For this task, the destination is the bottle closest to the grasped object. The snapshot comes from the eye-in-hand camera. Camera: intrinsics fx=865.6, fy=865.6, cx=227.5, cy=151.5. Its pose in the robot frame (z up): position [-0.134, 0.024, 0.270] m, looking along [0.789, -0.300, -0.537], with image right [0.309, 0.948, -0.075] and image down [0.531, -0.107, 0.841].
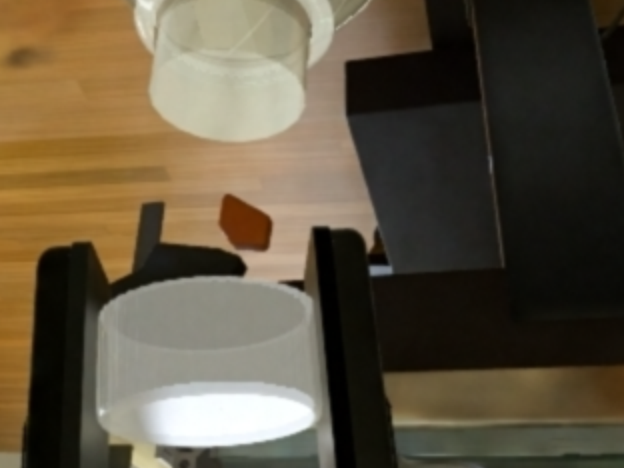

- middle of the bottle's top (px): (226, 98)
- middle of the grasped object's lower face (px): (208, 318)
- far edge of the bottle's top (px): (222, 141)
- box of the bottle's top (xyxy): [149, 48, 305, 142]
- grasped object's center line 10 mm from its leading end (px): (211, 394)
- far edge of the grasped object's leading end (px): (205, 353)
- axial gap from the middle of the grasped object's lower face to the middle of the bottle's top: 34.7 mm
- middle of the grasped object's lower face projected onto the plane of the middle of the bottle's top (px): (228, 105)
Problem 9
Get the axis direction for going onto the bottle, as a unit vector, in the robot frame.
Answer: [0.00, 0.00, -1.00]
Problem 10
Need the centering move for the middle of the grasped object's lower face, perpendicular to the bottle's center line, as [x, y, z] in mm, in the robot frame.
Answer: [-1.8, 0.3, 0.0]
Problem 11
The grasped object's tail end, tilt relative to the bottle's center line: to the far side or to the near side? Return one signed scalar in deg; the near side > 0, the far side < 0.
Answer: -1
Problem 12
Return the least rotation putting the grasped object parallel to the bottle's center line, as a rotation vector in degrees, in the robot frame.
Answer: [6, -4, 0]
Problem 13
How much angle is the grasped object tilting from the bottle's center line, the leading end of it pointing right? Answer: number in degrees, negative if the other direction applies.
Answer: -7
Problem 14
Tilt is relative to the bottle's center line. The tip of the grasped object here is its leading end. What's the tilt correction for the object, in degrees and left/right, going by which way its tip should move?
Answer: 7° right
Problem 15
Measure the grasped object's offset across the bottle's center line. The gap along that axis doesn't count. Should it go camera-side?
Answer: Yes.
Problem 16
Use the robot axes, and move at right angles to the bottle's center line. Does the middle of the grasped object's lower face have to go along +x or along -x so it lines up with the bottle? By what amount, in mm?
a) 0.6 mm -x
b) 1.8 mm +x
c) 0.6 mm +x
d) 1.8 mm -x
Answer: d
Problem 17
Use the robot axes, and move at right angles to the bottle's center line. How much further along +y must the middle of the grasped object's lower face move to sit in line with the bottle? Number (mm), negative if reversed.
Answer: 0.3
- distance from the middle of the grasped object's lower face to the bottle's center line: 1.8 mm
